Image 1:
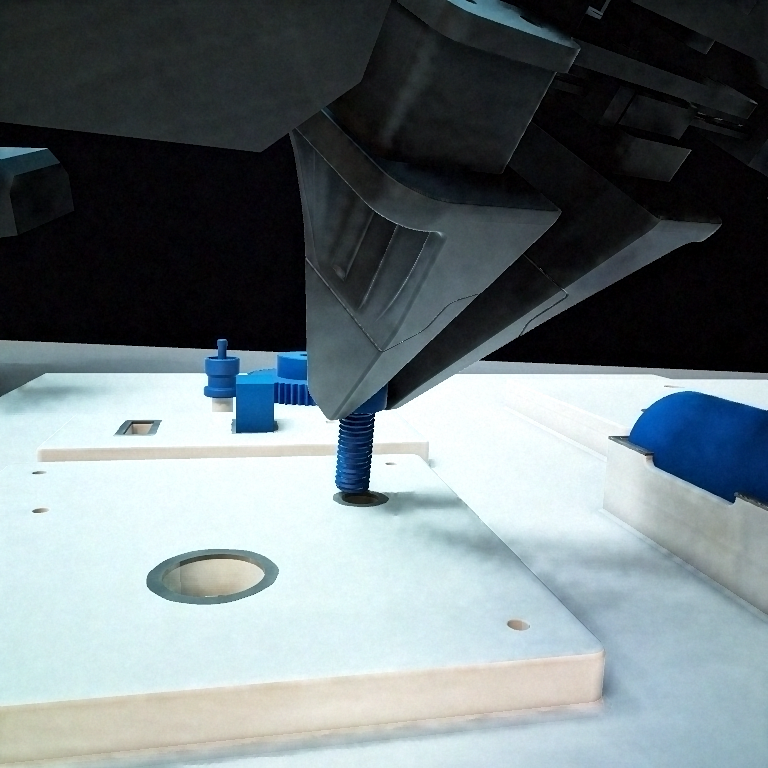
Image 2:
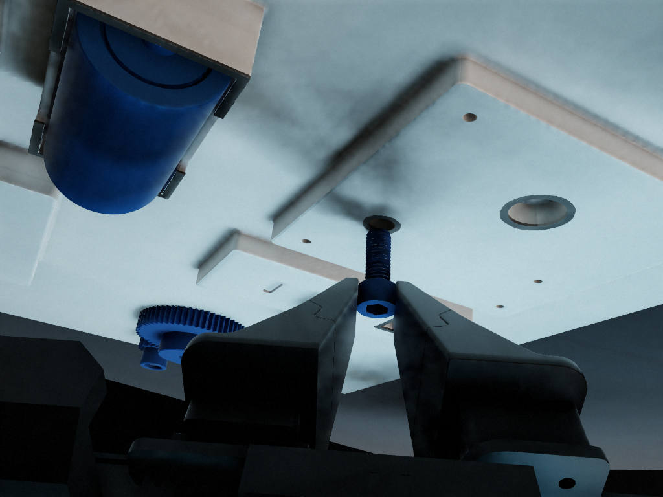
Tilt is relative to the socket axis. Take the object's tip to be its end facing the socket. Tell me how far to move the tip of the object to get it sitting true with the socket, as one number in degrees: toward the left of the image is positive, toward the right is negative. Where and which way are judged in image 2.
-3°
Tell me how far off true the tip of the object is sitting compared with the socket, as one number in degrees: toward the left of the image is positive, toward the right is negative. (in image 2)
3°
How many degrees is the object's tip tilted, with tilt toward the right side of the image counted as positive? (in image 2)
-3°
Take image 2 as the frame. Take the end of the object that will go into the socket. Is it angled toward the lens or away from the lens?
Away from the lens
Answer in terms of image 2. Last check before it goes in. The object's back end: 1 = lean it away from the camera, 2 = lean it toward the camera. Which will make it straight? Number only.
1
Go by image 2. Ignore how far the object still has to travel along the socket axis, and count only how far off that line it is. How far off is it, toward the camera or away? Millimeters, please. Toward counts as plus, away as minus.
-3.9 mm
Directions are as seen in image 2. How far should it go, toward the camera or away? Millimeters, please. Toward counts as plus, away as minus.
+3.9 mm
